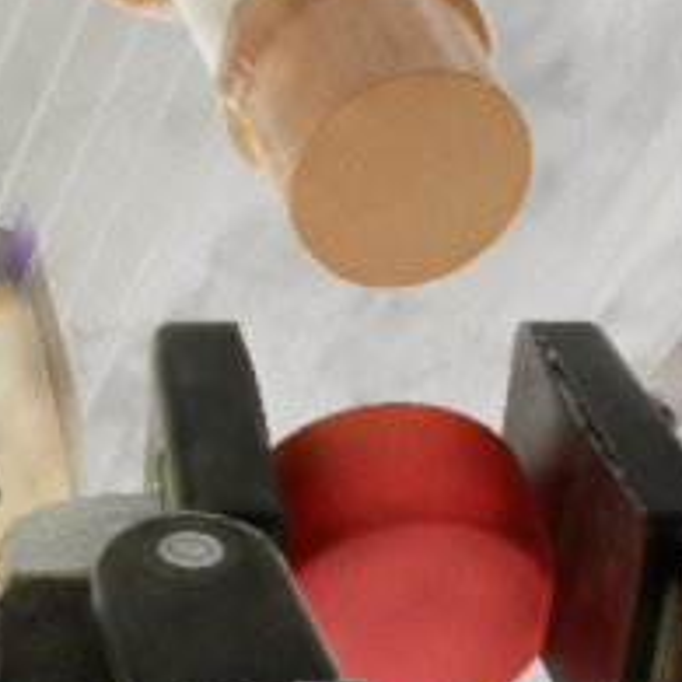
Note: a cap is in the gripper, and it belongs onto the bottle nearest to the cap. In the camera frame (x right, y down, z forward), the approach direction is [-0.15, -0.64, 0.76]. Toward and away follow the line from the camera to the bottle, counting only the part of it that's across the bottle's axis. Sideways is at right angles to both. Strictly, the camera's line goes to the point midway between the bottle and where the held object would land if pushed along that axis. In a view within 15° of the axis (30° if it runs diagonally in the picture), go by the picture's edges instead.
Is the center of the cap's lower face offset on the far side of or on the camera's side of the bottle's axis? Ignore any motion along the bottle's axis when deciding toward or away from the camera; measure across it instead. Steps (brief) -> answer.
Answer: Leading end at (377, 518), bottle at (411, 184)
Gap along the axis ≈ 30.7 mm
Pushed straight on, it lands at (293, 306)
Its miss has a component of 61.4 px away from the camera
Scale that way ≈ 8.89 px/mm
Offset = 61.4 / 8.89 = 6.9 mm
Answer: Far side
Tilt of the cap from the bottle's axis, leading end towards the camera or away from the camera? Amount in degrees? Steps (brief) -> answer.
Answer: Leading end at (377, 518)
10 mm back along its center line: (393, 607)
If it were straight, that would be at (409, 601)
The difference has a component of 0.5 px away from the camera
At about 9.04 px/mm, that's 0.5 / 9.04 = 0.1 mm
Its rear end leans asin(0.1 / 10) = 1° that way, so its leading end points towards the camera
Answer: 1° towards
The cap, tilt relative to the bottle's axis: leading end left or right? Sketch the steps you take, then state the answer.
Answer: Leading end at (377, 518)
10 mm back along its center line: (393, 607)
If it were straight, that would be at (409, 601)
The difference has a component of 17.5 px left
At about 12.94 px/mm, that's 17.5 / 12.94 = 1.4 mm
Its rear end leans asin(1.4 / 10) = 8° that way, so its leading end points right
Answer: Right
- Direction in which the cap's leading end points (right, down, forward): [-0.03, -0.69, 0.72]
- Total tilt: 8°
